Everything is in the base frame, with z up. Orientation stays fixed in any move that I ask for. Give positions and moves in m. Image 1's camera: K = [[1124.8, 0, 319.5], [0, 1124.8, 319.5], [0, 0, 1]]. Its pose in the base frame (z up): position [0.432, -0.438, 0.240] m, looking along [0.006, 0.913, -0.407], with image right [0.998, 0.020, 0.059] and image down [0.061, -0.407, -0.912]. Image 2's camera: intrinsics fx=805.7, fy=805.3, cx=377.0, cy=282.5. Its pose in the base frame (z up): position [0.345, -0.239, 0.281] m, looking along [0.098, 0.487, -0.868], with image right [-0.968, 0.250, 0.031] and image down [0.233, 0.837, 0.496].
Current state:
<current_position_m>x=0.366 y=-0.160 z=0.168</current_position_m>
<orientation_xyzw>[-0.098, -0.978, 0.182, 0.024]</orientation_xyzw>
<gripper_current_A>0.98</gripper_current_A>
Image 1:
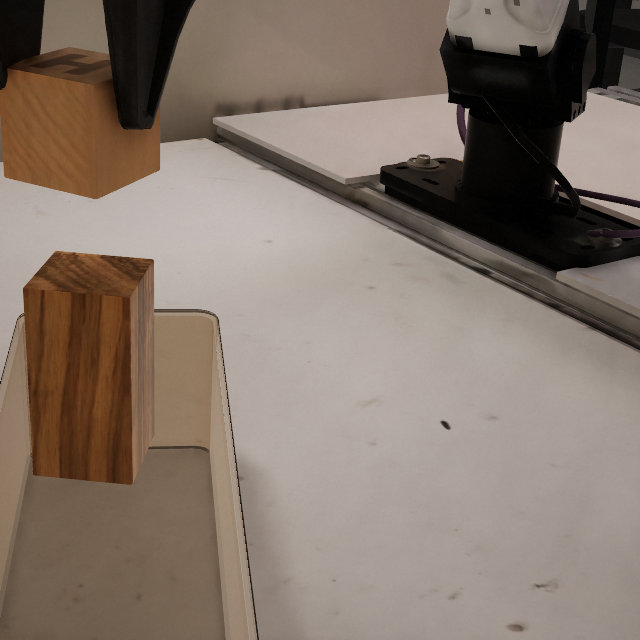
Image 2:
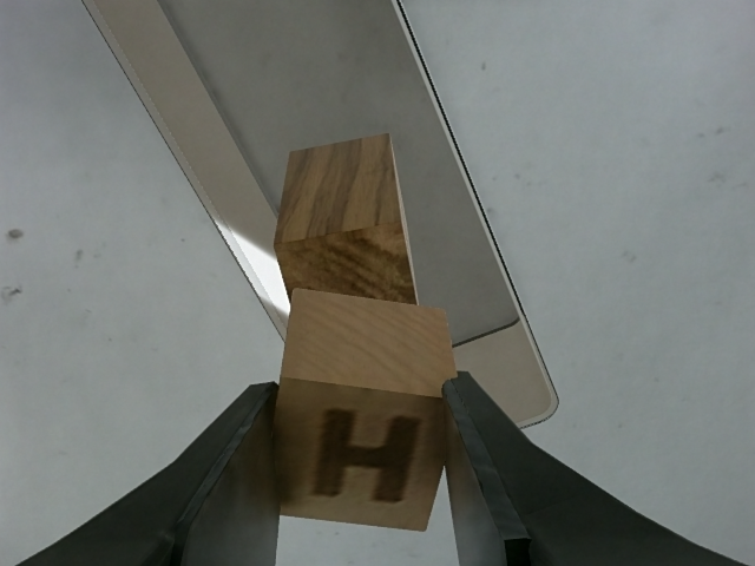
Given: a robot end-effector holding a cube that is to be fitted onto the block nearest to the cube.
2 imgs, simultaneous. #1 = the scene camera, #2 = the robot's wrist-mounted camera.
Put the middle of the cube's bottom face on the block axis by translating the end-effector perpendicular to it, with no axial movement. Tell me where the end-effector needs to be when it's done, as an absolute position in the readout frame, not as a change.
x=0.367 y=-0.161 z=0.168
